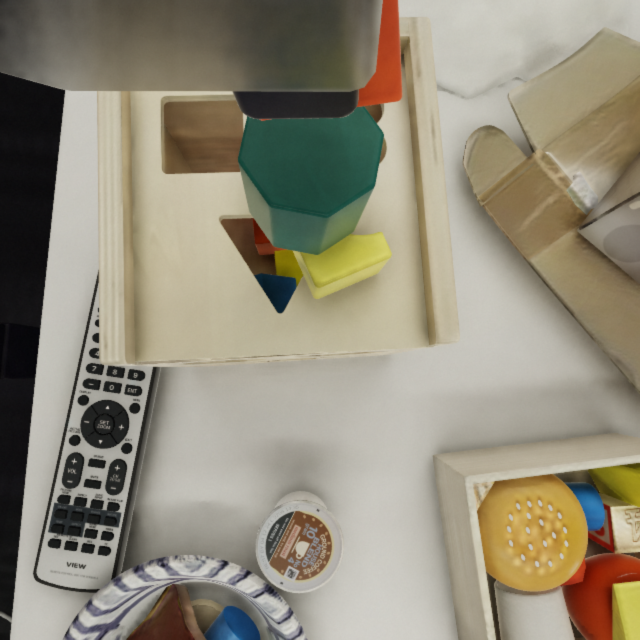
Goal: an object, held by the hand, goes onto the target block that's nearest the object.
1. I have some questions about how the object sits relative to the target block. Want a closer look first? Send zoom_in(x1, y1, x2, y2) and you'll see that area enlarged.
zoom_in(180, 0, 490, 310)
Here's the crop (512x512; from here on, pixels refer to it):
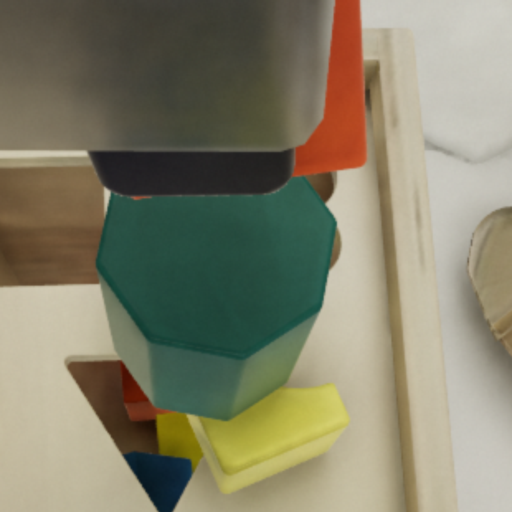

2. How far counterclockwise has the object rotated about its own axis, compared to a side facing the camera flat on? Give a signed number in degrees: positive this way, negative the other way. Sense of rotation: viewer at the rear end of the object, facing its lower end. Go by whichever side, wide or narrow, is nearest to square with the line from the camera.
-12

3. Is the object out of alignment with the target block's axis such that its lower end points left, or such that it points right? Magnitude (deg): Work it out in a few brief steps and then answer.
Lower end at [243, 83]
10 mm back along its center line: [226, 20]
If it were straight, that would be at [247, 21]
The difference has a component of 21.0 px left
At about 8.82 px/mm, that's 21.0 / 8.82 = 2.4 mm
Its rear end leans asin(2.4 / 10) = 14° that way, so its lower end points right
Answer: Right, 14 degrees

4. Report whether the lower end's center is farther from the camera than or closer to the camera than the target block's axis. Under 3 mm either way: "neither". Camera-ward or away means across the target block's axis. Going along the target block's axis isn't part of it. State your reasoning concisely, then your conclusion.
Lower end at [243, 83], target block at [217, 239]
Gap along the axis ≈ 29.1 mm
Pushed straight on, it lands at [233, 206]
Its miss has a component of 34.0 px farther from the camera
Scale that way ≈ 5.76 px/mm
Offset = 34.0 / 5.76 = 5.9 mm
Answer: Farther

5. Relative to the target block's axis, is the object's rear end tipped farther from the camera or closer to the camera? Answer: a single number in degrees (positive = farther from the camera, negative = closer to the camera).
1

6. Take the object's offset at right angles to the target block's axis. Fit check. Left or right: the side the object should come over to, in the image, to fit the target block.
Left

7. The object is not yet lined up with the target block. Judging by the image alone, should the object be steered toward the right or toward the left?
Toward the left
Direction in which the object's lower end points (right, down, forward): [0.20, 0.14, 0.97]
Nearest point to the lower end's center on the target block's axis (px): [221, 125]
